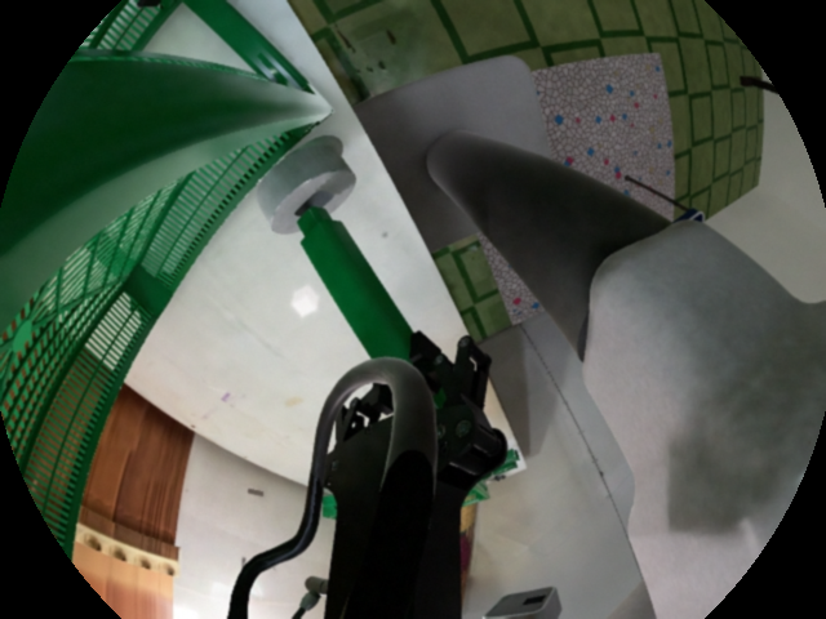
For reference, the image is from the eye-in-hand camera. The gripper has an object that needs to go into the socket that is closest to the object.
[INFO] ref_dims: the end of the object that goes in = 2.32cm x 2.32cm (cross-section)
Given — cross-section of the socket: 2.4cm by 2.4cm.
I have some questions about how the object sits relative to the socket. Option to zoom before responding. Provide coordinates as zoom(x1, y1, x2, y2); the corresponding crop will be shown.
zoom(230, 140, 410, 320)
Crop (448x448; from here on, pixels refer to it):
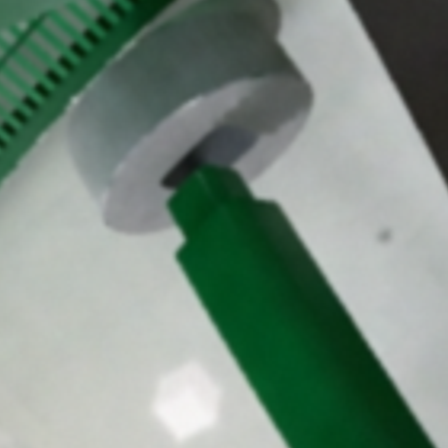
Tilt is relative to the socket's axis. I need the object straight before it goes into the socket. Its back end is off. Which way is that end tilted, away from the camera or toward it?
Toward the camera.
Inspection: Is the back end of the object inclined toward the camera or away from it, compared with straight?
The back end is inclined 5° toward the camera.
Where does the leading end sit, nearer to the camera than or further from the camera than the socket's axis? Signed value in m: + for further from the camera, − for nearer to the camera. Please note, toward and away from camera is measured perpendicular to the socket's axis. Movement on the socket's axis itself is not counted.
-0.0067
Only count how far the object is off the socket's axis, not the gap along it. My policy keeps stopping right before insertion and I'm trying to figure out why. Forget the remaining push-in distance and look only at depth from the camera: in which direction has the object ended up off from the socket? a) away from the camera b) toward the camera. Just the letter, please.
b
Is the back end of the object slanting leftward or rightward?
It slants leftward.
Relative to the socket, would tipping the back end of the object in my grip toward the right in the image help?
Yes
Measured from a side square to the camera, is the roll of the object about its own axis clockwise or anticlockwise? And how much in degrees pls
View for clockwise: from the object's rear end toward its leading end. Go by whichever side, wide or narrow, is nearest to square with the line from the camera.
29 deg anticlockwise
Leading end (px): (201, 186)
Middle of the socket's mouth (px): (211, 159)
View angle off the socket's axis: 66 deg
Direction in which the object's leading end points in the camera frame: [-0.55, -0.84, 0.03]
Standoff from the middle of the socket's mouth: 0.0078 m
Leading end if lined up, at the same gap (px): (225, 182)
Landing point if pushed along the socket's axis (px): (186, 163)
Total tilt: 5 deg
